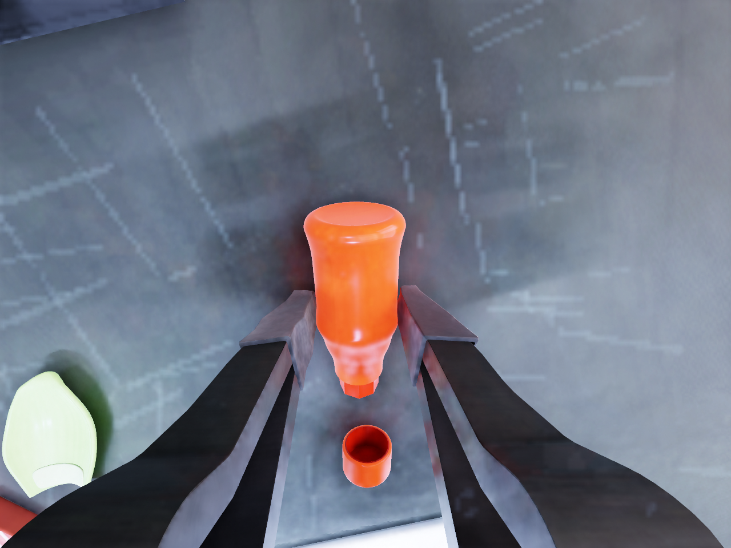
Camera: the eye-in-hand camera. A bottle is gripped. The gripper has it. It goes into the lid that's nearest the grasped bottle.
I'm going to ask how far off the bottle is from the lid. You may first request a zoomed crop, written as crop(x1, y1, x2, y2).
crop(270, 270, 520, 520)
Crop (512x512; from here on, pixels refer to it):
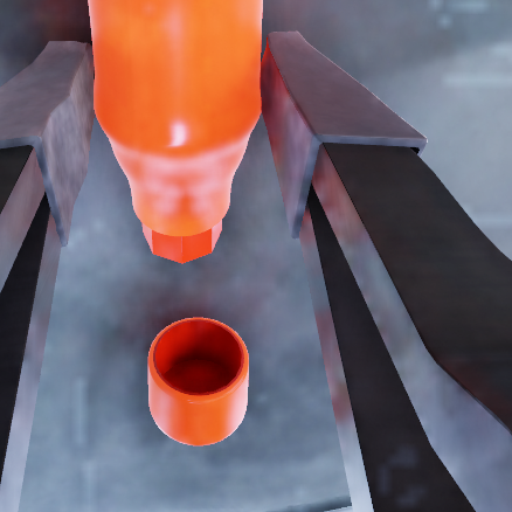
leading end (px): (182, 230)
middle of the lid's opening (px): (198, 354)
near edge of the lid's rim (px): (198, 393)
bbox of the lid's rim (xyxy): [156, 321, 241, 393]
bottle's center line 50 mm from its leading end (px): (176, 12)
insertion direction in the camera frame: [-0.01, 0.96, 0.28]
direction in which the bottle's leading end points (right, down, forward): [0.01, 0.88, 0.48]
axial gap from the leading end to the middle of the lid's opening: 2.39 cm
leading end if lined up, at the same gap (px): (200, 254)
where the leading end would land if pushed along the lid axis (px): (181, 326)
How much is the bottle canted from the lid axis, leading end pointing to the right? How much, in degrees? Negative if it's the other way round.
1
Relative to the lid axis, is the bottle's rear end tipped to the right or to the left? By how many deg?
left, 1°
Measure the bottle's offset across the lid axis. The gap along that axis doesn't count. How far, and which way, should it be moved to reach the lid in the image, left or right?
3.5 mm right
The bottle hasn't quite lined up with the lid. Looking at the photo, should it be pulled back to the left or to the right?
It should be pulled back to the right.
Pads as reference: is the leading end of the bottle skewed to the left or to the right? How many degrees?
left, 1°
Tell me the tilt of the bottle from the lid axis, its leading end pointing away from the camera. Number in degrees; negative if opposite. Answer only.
12
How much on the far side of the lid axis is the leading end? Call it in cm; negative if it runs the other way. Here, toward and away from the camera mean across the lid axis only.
0.72
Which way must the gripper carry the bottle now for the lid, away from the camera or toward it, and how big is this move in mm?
Toward the camera, 7.2 mm.
